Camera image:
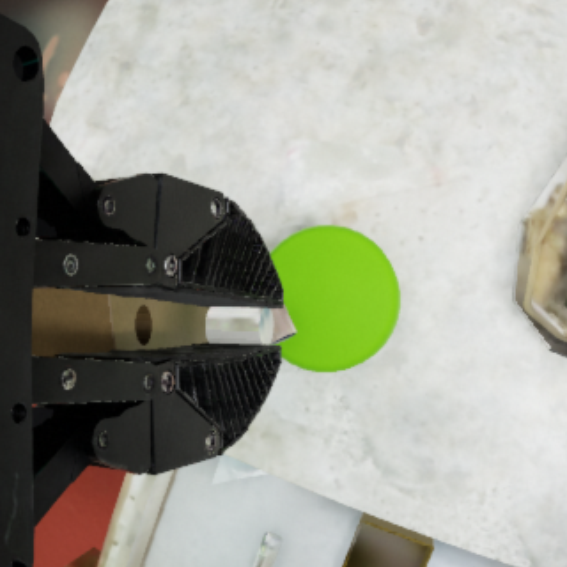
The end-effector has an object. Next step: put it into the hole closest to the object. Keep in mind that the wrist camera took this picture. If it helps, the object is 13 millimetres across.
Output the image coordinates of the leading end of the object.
[212, 325]

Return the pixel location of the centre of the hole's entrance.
[143, 325]

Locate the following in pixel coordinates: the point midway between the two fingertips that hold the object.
[246, 326]

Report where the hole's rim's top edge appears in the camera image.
[143, 304]

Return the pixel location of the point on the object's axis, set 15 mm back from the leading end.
[255, 326]

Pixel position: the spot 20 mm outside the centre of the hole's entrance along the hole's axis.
[197, 324]

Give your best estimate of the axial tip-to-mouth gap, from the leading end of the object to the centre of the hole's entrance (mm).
26.4 mm

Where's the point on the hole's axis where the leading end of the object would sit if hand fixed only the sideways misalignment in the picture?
[215, 323]

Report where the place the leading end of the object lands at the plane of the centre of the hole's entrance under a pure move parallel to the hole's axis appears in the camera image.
[140, 327]

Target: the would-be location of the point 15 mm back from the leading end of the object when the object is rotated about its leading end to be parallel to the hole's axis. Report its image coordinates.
[257, 324]

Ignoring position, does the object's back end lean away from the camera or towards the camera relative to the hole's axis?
Towards

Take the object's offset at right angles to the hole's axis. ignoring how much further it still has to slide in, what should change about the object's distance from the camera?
make it farther

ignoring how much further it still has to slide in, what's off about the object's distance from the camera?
it's too close
